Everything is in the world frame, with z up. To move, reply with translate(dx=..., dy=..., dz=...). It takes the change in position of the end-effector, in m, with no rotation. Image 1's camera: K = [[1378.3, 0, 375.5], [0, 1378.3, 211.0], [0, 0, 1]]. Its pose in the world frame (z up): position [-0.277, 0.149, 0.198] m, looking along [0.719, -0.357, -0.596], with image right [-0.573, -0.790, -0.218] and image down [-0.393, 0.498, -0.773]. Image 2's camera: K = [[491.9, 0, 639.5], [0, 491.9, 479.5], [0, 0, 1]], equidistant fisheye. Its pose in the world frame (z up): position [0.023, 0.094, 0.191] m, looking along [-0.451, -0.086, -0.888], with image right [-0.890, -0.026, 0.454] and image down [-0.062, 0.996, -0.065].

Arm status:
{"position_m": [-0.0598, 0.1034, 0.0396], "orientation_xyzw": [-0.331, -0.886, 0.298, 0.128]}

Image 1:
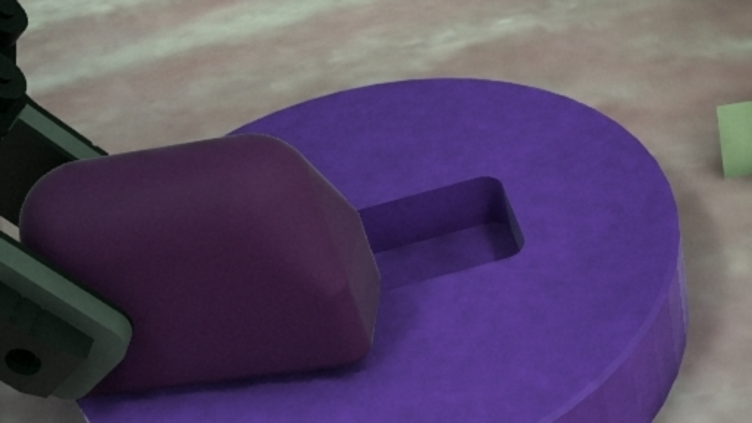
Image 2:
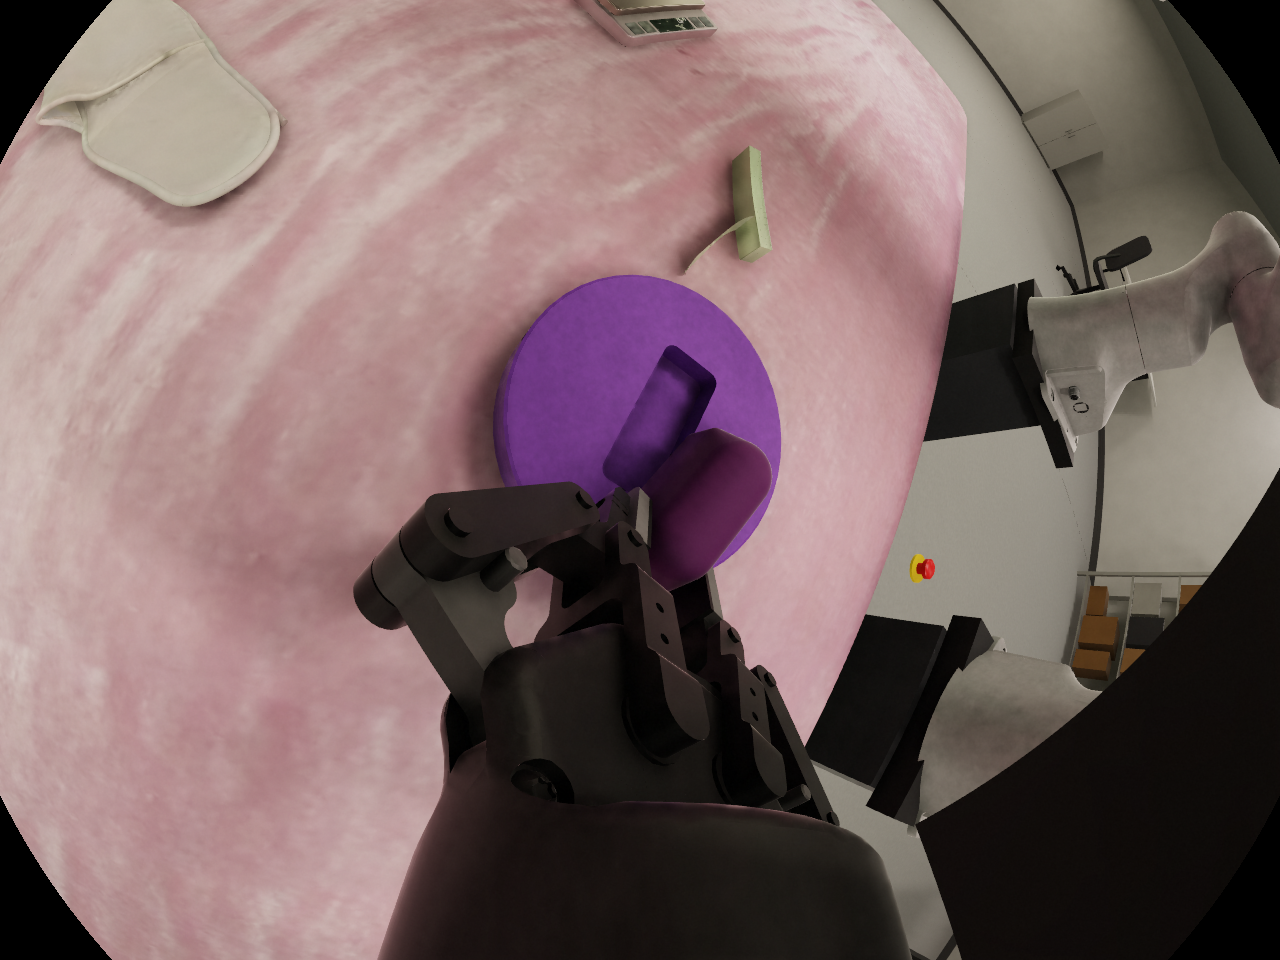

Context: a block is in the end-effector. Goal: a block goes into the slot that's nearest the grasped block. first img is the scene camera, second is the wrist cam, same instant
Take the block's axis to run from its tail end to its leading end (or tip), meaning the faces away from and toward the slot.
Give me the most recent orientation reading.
[-0.331, -0.886, 0.298, 0.128]

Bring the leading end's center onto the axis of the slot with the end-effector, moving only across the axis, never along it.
translate(dx=0.0011, dy=-0.0349, dz=0.0000)
